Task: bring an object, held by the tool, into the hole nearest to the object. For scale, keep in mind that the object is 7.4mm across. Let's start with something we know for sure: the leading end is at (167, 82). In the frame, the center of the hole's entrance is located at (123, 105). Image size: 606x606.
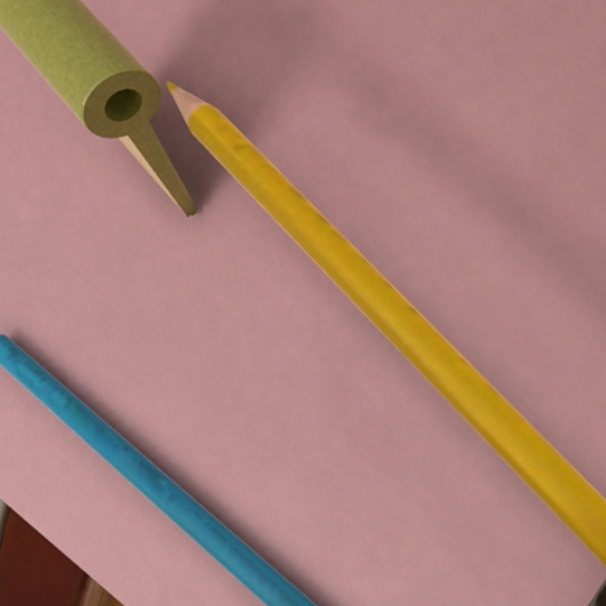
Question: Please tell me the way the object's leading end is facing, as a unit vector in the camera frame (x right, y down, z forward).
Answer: [-0.68, -0.66, 0.31]
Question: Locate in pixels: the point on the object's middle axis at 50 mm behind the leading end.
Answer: (313, 232)
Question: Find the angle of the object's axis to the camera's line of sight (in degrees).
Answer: 47.6°
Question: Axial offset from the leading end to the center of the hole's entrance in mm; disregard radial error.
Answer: 0 mm
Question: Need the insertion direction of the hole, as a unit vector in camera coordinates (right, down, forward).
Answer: [-0.68, -0.67, 0.30]
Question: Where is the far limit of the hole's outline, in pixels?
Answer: (134, 115)
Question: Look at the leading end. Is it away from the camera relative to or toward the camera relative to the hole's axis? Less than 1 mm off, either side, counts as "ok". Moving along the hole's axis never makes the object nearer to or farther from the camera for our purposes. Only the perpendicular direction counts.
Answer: Away
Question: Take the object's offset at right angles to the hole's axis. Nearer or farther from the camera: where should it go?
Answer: nearer
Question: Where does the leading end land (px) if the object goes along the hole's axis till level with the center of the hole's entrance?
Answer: (166, 81)
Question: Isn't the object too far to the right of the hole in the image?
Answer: Yes
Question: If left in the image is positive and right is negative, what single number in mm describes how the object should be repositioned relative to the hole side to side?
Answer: +10 mm
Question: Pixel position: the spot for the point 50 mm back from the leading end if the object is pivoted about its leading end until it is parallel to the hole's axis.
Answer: (312, 235)
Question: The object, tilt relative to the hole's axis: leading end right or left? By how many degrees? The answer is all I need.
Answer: Left, 0.4°
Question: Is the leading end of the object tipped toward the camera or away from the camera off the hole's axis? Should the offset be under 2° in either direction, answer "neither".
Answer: neither
